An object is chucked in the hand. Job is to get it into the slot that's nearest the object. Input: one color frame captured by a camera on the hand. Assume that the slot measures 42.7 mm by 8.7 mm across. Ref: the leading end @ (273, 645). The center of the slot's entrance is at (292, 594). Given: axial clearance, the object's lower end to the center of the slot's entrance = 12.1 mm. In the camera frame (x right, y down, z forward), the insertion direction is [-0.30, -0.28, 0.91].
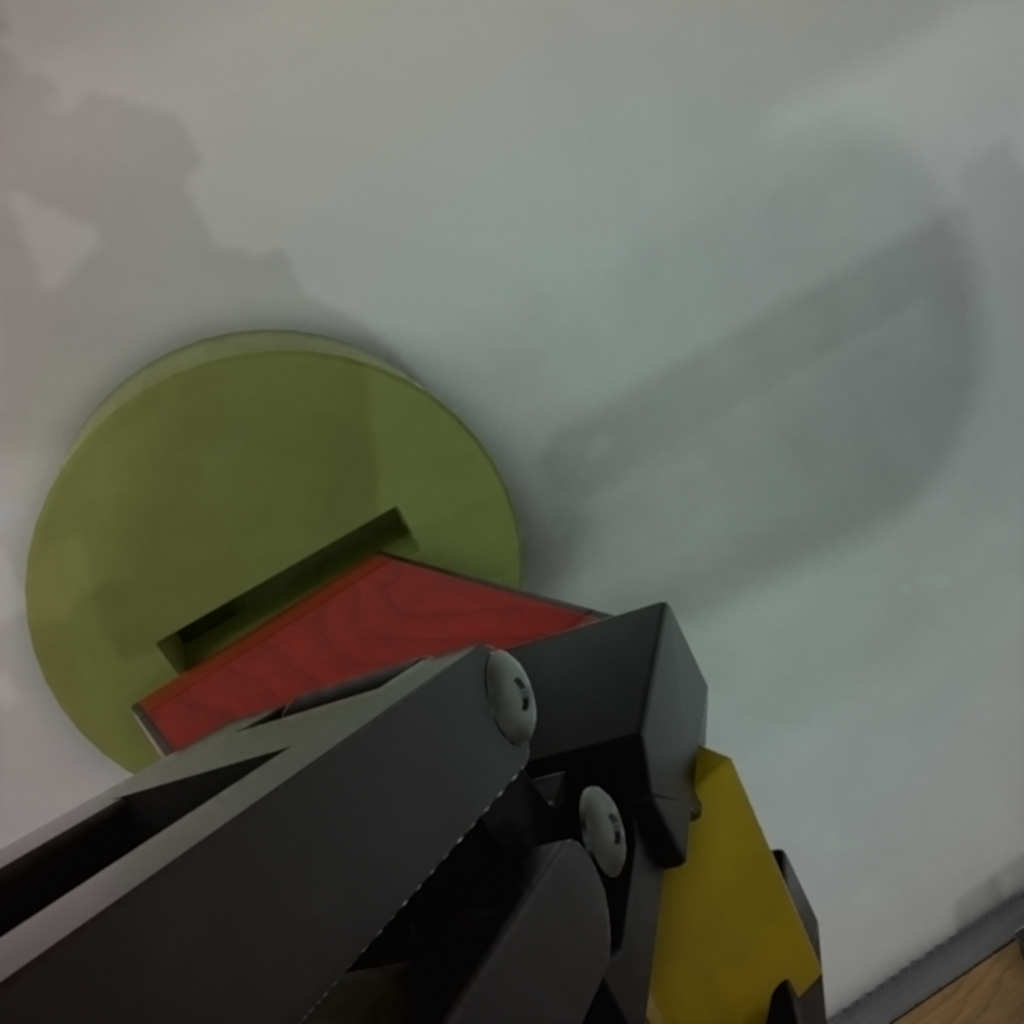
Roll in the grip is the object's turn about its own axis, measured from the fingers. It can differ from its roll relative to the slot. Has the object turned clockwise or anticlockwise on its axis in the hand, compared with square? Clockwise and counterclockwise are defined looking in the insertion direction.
clockwise

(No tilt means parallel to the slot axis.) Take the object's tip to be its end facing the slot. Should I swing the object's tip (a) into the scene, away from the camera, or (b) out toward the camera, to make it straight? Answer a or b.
b

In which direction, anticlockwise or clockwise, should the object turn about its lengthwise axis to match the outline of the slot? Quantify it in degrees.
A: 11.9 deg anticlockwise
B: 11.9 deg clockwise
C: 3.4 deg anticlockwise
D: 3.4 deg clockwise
C

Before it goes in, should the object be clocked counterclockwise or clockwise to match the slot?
counterclockwise

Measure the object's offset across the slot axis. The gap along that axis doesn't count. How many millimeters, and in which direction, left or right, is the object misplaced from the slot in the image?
4.5 mm, left

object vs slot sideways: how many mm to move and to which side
4.5 mm, right

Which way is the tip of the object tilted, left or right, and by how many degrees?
Left, 14.1 degrees

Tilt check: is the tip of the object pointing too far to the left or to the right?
left

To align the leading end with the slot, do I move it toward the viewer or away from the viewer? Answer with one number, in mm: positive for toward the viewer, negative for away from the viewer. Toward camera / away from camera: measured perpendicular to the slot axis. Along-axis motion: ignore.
2.2

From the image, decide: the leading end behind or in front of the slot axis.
behind

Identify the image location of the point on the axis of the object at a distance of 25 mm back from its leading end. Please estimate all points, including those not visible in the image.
(331, 682)

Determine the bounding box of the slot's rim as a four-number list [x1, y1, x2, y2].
[155, 505, 421, 685]

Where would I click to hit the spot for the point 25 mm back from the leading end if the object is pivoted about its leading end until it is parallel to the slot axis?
(290, 726)

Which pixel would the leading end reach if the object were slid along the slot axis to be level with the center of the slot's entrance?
(267, 614)

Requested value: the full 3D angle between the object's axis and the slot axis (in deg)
16.8
